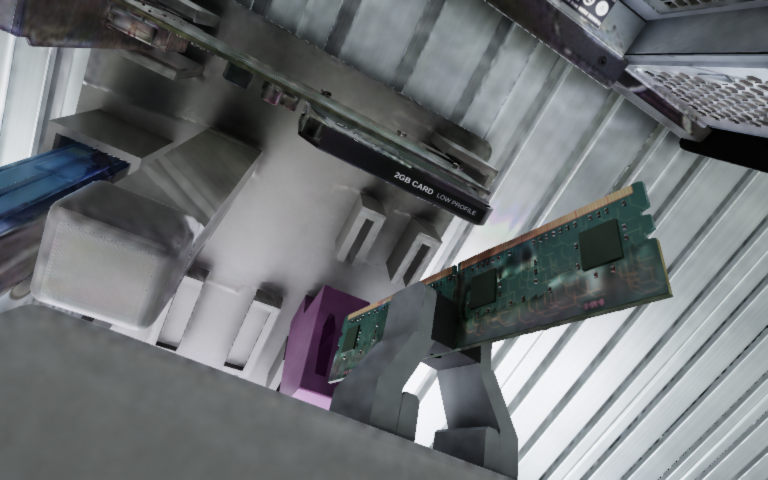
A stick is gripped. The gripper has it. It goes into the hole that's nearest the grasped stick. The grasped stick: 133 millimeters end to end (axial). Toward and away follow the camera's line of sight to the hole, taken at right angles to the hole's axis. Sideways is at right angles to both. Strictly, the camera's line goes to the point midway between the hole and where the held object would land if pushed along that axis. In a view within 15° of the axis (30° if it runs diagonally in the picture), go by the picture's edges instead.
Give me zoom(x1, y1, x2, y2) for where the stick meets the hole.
zoom(220, 40, 660, 480)
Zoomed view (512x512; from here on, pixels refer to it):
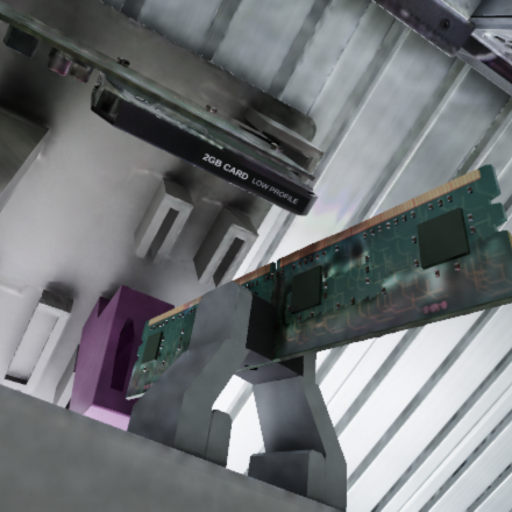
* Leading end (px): (137, 358)
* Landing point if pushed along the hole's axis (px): (120, 377)
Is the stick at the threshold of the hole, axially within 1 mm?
No
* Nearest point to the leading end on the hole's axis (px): (140, 333)
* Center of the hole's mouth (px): (123, 352)
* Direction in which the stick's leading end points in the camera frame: [-0.59, 0.37, 0.71]
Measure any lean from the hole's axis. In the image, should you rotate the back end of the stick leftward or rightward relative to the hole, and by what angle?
Leftward, 14.3°
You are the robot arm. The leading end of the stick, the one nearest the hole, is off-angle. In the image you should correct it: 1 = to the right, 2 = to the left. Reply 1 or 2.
1
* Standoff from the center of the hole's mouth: 17.1 mm
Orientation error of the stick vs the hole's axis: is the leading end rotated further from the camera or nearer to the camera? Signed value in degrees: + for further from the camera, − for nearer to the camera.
5.6
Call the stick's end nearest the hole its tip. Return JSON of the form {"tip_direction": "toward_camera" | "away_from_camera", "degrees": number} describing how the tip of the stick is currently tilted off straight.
{"tip_direction": "away_from_camera", "degrees": 5.6}
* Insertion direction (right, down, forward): [-0.47, 0.60, 0.65]
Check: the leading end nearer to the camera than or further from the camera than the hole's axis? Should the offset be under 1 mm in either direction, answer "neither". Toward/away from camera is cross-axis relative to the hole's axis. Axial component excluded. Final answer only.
Nearer
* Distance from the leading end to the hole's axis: 11.3 mm
